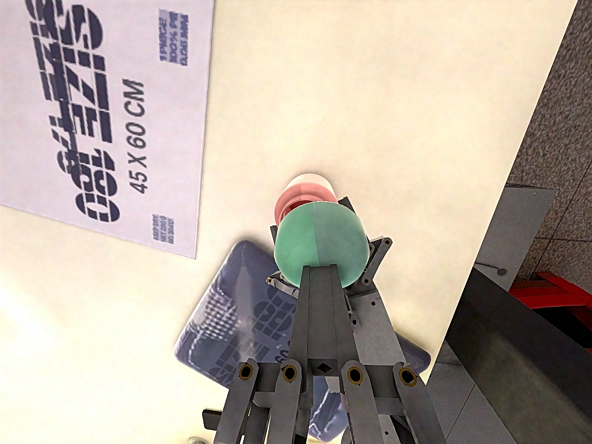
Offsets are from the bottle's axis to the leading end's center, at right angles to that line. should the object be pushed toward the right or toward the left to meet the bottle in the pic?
toward the left
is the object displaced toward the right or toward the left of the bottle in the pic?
toward the right
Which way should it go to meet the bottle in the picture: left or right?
Left
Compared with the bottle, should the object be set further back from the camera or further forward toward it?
Further back
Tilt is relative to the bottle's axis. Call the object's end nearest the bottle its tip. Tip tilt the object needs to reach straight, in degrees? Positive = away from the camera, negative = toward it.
+15°
